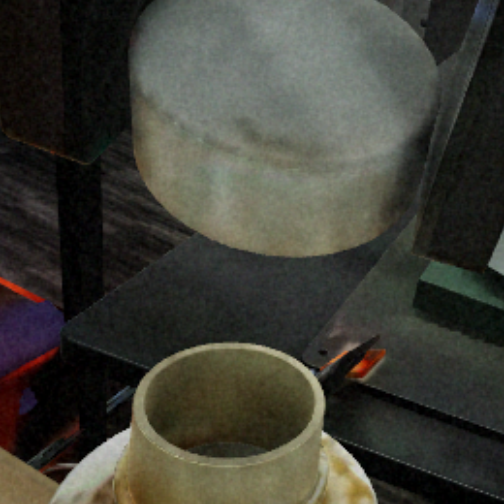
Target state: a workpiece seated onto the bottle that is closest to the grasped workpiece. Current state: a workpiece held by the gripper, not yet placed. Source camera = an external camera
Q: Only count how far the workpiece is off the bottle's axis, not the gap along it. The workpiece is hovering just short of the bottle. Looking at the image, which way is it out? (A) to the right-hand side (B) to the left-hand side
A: A
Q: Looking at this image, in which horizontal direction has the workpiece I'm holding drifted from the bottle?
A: To the right.
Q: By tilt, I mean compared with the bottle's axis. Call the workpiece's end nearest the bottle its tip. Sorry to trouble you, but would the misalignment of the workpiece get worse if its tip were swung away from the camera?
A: Yes
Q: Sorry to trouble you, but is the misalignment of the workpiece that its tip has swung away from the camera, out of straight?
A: Yes
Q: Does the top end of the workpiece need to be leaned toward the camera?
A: No
